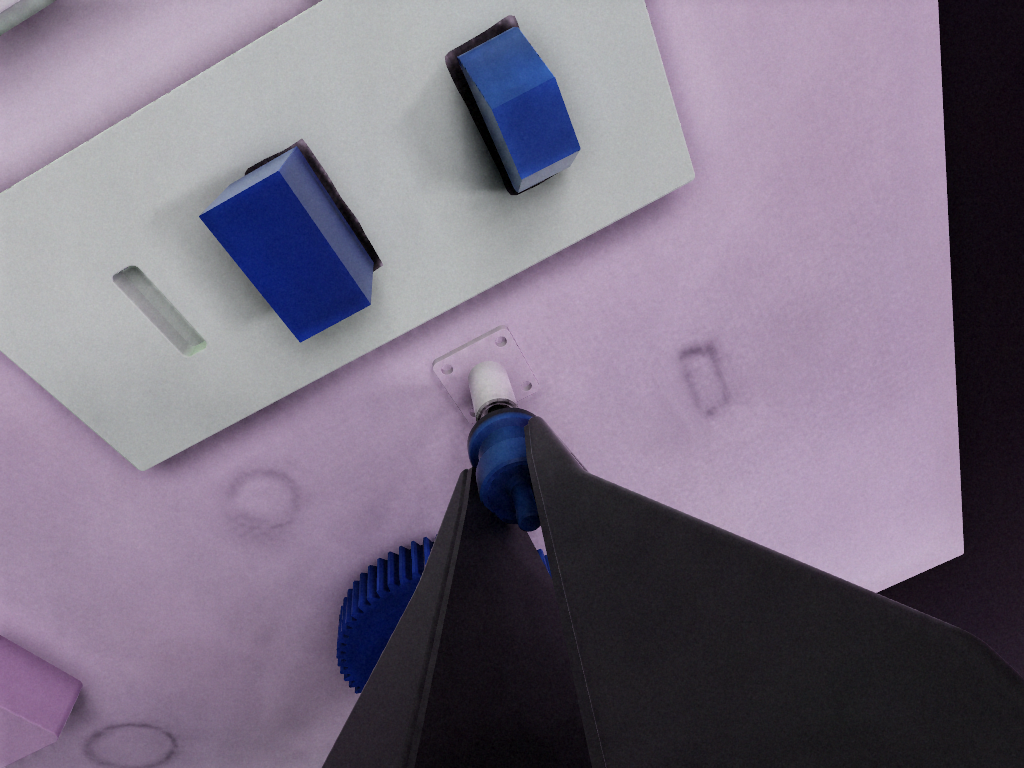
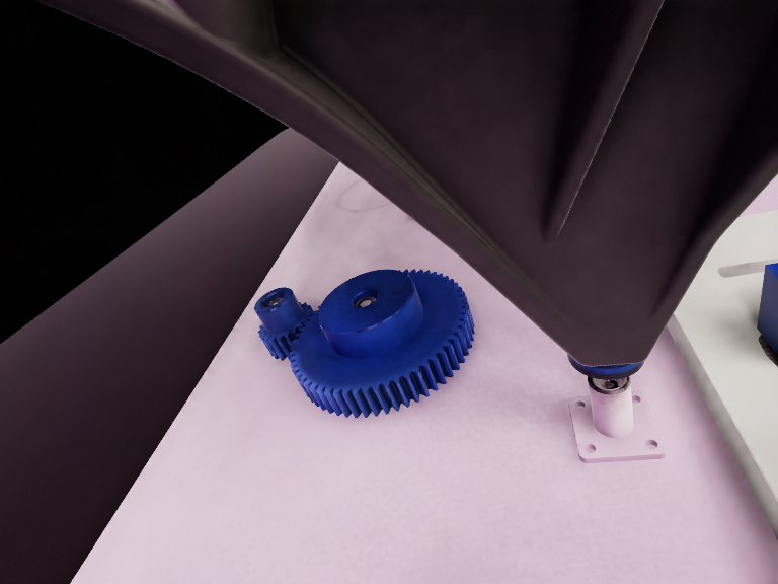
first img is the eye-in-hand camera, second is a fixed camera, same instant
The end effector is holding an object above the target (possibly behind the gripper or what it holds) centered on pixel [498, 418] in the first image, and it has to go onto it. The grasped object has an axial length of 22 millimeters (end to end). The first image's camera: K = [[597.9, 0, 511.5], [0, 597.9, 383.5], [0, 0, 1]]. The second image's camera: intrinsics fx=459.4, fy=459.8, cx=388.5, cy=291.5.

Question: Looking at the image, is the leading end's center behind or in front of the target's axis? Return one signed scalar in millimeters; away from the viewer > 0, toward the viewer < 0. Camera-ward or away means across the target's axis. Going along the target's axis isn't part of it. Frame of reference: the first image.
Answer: 0
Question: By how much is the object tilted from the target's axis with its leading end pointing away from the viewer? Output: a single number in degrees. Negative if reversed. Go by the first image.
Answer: 3
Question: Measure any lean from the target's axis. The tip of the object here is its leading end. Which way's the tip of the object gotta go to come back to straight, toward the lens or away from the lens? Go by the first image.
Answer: Toward
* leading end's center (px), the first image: (506, 440)
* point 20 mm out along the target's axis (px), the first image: (517, 488)
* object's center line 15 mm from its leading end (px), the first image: (522, 493)
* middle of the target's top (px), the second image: (608, 377)
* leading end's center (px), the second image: (605, 355)
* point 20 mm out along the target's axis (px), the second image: (601, 304)
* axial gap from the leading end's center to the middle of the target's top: 7 mm
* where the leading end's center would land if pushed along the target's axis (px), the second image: (607, 379)
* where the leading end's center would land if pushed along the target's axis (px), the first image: (500, 418)
